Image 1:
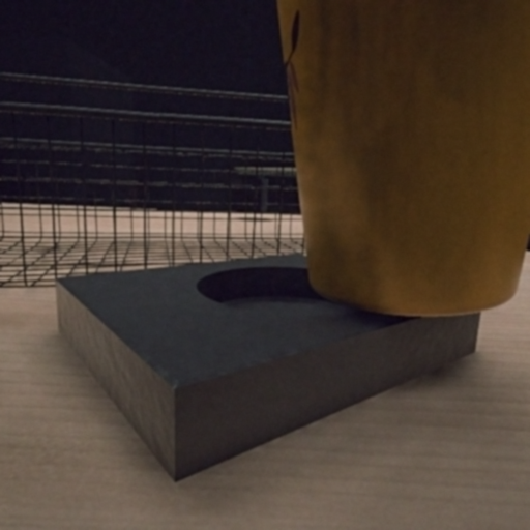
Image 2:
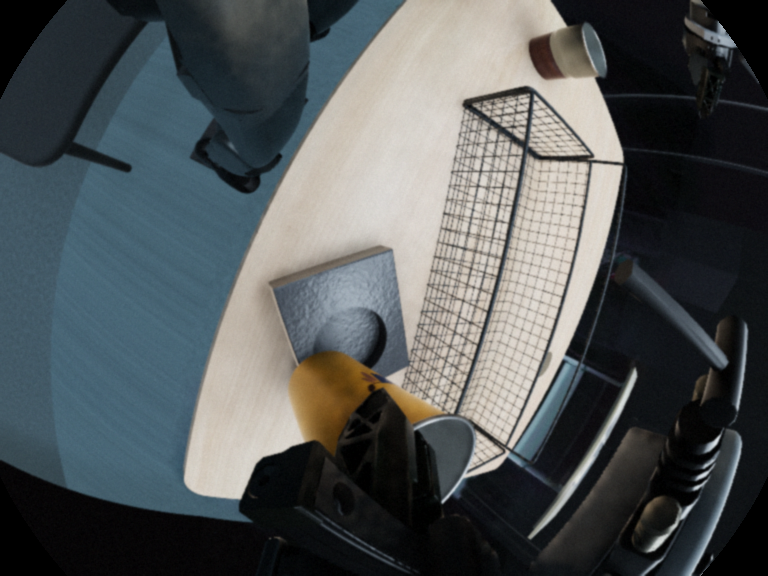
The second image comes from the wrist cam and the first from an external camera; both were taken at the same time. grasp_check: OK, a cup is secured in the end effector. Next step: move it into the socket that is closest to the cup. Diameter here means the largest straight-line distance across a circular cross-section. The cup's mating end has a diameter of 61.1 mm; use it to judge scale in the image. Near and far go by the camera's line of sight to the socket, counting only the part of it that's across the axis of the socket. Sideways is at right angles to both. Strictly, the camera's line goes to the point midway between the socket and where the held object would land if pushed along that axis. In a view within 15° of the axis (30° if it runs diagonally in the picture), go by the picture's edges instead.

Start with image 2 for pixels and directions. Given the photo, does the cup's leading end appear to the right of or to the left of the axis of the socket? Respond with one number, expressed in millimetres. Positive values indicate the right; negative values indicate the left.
-35.4
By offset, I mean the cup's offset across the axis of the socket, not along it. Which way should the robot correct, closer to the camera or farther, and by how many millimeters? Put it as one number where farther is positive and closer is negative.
-10.6 mm
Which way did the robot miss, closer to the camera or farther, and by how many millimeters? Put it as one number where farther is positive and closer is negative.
+10.6 mm
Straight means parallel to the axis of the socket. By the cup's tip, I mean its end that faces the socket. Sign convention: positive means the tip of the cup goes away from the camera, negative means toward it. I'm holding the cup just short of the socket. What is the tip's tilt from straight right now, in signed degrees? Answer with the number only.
2.9
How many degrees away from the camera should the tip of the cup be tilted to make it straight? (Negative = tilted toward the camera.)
-2.9°
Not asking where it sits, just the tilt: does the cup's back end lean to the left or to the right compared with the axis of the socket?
right
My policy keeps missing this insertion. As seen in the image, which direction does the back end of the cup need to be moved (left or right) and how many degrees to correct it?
Left, 3.1 degrees
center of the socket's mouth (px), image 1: [289, 285]
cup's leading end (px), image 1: [405, 287]
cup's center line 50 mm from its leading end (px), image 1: [411, 117]
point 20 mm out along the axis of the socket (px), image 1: [292, 226]
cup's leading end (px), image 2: [324, 385]
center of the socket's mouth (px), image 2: [351, 345]
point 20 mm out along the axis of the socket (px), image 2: [363, 357]
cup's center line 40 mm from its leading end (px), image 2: [347, 413]
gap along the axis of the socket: 3.8 mm
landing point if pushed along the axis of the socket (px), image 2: [322, 382]
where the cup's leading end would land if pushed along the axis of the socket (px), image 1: [404, 299]
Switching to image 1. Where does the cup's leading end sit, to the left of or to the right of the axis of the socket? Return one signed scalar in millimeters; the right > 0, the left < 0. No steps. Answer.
36.7
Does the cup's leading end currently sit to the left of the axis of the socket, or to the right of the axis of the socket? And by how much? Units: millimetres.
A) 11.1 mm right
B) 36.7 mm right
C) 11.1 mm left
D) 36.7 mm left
B
